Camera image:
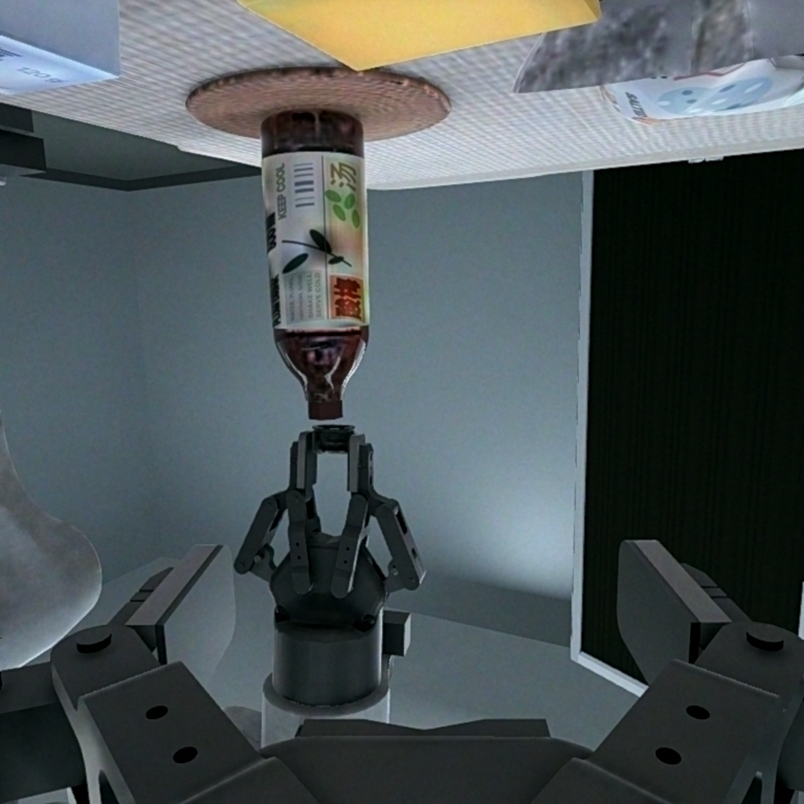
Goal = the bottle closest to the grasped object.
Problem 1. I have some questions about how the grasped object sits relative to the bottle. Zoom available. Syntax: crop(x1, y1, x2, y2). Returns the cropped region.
crop(280, 380, 390, 490)
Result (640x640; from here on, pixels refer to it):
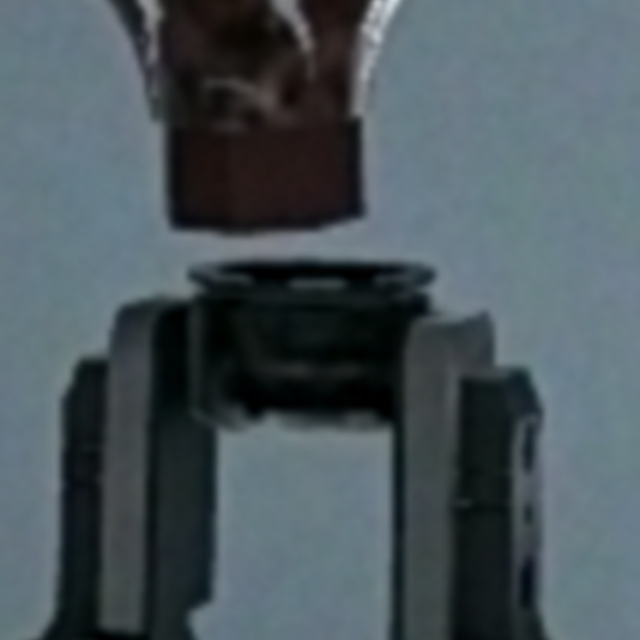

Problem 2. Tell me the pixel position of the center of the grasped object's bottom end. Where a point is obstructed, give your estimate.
[311, 269]

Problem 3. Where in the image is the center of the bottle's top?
[265, 216]

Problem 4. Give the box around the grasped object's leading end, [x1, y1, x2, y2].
[187, 256, 435, 283]

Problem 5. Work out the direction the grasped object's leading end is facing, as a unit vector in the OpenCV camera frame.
[0.02, -1.00, -0.07]

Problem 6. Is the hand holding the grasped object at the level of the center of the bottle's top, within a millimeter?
No

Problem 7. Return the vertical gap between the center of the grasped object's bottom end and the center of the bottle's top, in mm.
9.4 mm

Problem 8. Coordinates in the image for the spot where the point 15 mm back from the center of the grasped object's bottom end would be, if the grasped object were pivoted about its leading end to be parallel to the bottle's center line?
[317, 392]

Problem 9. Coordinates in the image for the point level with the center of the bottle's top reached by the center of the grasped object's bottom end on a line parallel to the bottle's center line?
[308, 191]

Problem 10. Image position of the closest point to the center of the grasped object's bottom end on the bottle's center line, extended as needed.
[269, 296]

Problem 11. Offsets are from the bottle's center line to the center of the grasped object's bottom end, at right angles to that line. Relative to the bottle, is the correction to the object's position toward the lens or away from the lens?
Toward the lens

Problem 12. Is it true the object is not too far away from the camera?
No

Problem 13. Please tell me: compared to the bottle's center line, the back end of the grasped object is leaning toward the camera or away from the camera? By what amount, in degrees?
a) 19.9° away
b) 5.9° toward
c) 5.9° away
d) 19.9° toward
b

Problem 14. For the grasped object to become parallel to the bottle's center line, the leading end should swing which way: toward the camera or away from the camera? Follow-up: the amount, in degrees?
Toward, 5.9°

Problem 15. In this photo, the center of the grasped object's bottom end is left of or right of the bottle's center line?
Right
